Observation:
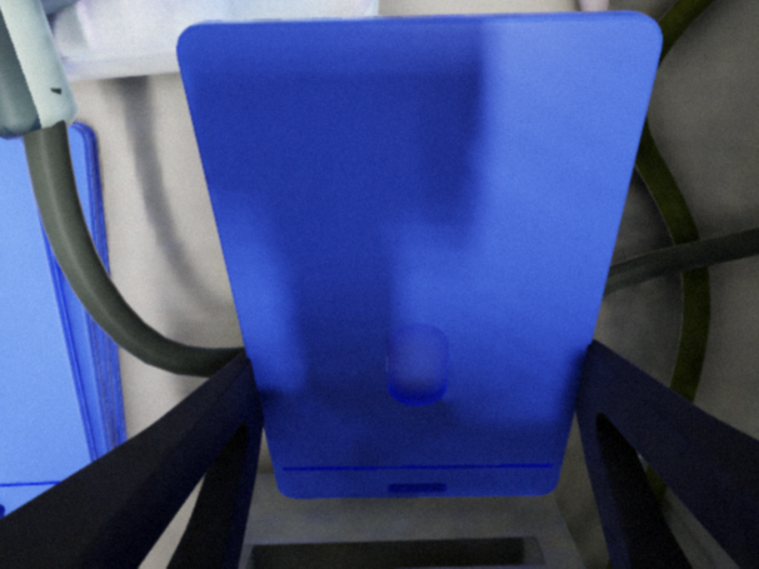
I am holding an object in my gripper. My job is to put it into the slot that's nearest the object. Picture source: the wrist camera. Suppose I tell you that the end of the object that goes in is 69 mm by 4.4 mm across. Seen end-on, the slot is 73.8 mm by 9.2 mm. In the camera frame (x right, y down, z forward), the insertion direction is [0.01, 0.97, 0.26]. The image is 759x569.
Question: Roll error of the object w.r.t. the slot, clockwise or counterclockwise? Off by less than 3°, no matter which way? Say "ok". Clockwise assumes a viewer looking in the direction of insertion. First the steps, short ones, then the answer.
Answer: Across its leading end, its midline runs from (289, 492) to (544, 489)
Matched to the slot, that would run from (289, 495) to (543, 485)
So it's rolled about 2° clockwise
Answer: ok
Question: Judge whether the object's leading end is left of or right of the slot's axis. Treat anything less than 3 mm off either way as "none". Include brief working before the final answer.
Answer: Leading end at (416, 490), slot at (389, 554)
Gap along the axis ≈ 19.8 mm
Pushed straight in, it lands at (417, 555)
Its miss has a component of 27.5 px right
Scale that way ≈ 3.8 px/mm
Offset = 27.5 / 3.8 = 7.2 mm
Answer: right
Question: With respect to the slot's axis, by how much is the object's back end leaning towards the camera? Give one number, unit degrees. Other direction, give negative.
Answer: 19
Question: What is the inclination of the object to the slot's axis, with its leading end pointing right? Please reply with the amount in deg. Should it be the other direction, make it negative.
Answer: 0
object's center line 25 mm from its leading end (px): (417, 424)
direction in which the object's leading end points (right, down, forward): [0.02, 0.83, 0.56]
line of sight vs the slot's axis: 47°
